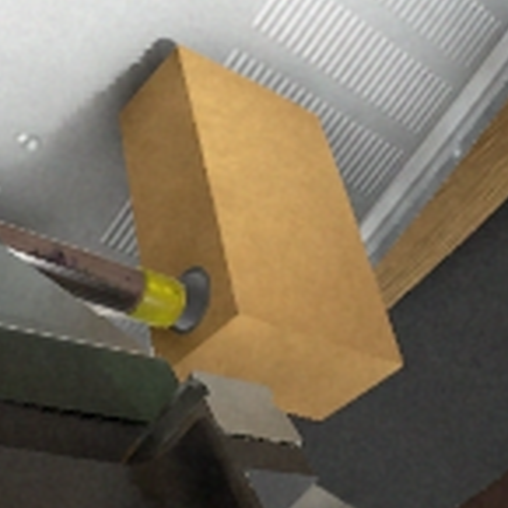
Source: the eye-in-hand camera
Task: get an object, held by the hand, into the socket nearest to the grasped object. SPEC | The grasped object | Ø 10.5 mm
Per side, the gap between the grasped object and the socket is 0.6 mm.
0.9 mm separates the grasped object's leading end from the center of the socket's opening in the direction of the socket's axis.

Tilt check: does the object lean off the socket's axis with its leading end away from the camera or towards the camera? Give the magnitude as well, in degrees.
1° away

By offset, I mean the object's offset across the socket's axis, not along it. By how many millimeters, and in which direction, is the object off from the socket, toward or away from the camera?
3 mm away from the camera
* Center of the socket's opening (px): (188, 300)
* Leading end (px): (174, 305)
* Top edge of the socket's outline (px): (197, 273)
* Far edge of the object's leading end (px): (161, 301)
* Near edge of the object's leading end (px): (187, 309)
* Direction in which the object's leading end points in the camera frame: [0.82, 0.31, 0.47]
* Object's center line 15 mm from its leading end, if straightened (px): (112, 286)
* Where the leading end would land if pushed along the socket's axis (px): (177, 306)
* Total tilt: 1°
